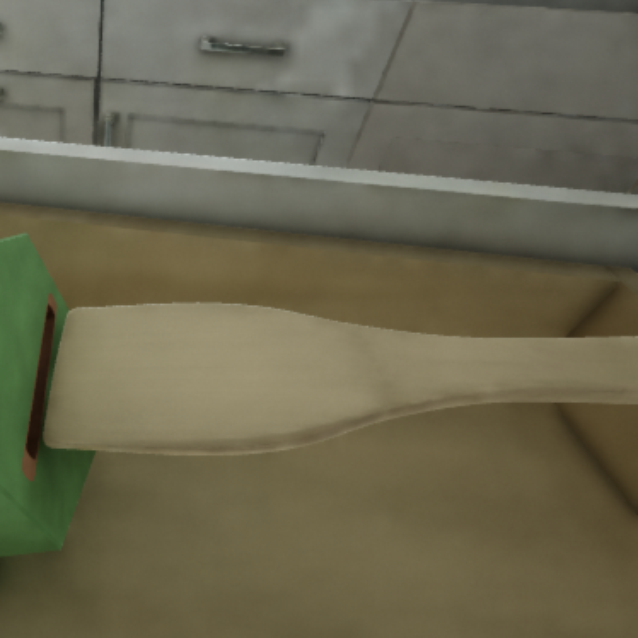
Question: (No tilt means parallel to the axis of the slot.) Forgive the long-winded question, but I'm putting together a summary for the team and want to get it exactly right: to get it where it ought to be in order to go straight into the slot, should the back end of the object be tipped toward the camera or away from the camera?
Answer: Toward
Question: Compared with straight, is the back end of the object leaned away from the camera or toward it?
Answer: Away from the camera
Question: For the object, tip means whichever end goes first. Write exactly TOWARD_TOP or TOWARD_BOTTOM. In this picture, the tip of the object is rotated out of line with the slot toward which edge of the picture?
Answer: TOWARD_TOP
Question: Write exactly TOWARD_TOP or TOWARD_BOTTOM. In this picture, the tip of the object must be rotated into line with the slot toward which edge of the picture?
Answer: TOWARD_BOTTOM
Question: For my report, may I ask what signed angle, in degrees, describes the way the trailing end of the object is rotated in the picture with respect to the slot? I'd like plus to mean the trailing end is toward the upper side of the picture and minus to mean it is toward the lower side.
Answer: -12°
